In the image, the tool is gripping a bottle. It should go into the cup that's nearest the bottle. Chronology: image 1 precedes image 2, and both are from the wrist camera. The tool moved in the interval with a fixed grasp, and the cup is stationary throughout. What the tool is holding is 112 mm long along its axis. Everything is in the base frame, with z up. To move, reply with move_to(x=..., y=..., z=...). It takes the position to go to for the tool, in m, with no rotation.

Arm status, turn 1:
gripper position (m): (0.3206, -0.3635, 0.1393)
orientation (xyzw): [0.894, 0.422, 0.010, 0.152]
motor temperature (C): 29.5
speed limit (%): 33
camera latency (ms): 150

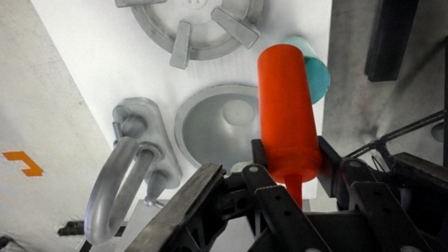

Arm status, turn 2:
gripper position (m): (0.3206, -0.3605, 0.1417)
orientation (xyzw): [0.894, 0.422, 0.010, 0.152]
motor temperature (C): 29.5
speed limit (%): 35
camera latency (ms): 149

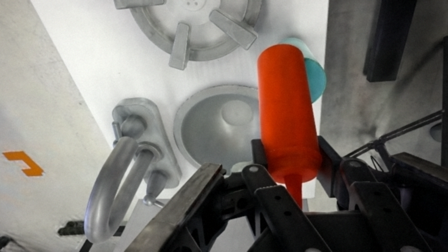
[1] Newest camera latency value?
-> 149 ms
